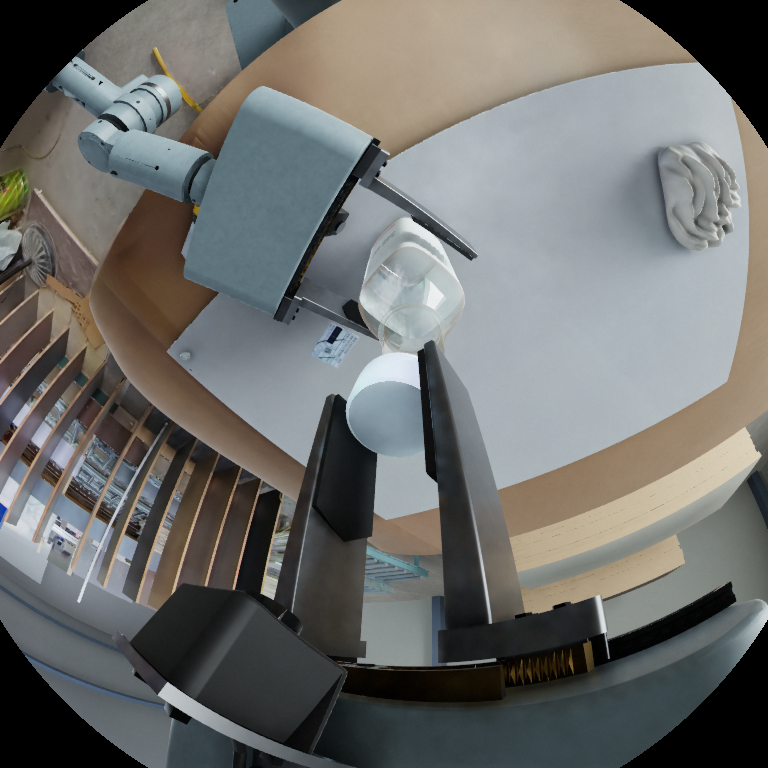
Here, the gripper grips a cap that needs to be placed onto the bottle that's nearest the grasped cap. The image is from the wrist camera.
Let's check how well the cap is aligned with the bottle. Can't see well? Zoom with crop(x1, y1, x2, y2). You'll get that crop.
crop(280, 260, 510, 490)
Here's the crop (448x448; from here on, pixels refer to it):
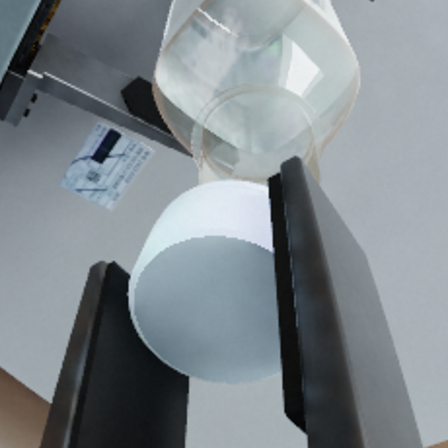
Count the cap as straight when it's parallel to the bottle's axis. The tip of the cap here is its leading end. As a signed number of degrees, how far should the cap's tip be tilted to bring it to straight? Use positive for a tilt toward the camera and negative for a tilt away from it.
+13°
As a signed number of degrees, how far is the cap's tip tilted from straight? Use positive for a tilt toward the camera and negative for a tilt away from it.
-13°
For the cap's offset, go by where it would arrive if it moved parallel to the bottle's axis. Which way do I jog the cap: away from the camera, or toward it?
away
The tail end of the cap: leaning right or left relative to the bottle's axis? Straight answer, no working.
Left
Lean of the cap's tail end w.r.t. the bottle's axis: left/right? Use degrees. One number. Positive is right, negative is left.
-7
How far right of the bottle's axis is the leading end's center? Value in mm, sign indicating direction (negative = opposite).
-6
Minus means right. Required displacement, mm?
-6 mm
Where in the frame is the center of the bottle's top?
(260, 183)
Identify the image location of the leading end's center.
(235, 259)
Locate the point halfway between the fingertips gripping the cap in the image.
(226, 263)
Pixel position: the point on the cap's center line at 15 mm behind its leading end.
(225, 299)
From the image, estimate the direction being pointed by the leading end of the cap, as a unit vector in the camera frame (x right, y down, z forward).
[0.17, -0.49, 0.86]
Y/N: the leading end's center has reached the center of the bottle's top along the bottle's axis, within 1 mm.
No
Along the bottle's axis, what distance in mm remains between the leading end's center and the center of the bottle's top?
37 mm
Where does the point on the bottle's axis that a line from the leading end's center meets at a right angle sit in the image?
(265, 282)
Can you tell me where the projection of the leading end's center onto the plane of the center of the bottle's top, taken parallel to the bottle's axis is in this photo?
(235, 162)
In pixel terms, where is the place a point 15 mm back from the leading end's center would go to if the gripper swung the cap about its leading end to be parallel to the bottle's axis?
(235, 312)
